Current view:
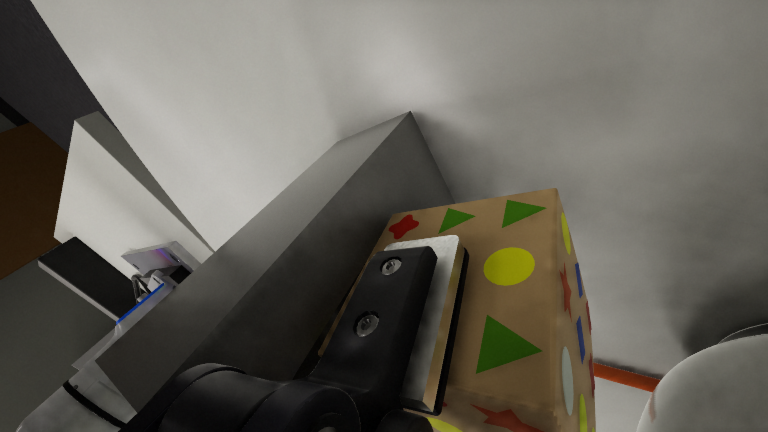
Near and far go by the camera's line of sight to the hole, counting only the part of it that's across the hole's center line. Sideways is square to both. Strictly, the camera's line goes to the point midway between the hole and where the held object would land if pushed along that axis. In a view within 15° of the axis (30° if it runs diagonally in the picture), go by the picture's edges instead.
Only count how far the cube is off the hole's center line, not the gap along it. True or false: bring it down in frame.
True

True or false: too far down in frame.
False

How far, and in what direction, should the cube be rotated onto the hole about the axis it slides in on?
2 degrees clockwise

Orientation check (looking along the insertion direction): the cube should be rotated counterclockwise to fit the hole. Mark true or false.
False
